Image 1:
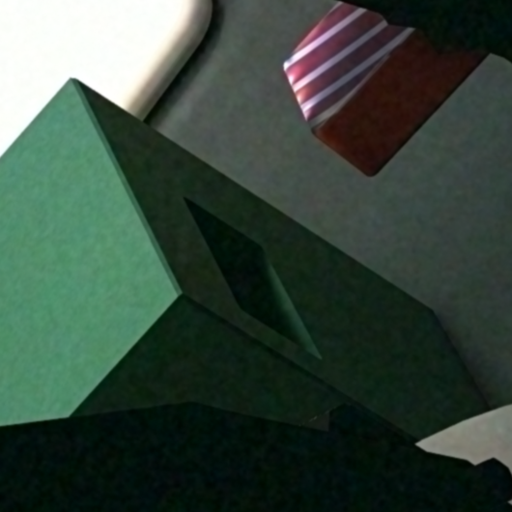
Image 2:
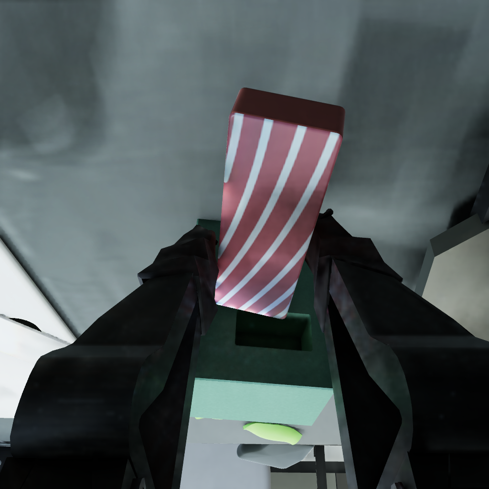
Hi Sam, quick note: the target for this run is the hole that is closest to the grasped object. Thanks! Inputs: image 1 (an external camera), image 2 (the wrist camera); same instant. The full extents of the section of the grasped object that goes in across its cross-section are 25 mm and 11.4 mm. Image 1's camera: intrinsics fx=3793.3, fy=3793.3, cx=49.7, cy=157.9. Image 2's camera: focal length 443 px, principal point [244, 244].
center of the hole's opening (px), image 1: [251, 276]
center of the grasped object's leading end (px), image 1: [324, 122]
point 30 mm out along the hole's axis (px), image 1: [392, 122]
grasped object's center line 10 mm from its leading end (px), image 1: [372, 71]
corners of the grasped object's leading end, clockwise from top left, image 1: [279, 63], [337, 107], [371, 182], [311, 137]
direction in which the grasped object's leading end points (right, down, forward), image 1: [-0.65, 0.72, 0.25]
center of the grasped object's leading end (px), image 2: [252, 299]
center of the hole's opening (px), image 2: [273, 329]
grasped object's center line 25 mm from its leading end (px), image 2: [261, 254]
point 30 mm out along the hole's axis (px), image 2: [287, 286]
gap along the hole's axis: 21.7 mm
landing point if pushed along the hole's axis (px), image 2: [246, 329]
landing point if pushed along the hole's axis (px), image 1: [224, 232]

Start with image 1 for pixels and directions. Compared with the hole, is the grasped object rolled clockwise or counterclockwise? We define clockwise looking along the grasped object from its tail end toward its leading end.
clockwise

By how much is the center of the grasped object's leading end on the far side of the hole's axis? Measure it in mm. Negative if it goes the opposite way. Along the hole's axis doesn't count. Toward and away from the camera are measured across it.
8.4

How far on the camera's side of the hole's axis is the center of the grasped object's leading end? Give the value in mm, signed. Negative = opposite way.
-8.4

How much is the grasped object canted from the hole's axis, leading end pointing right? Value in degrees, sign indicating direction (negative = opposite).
-1
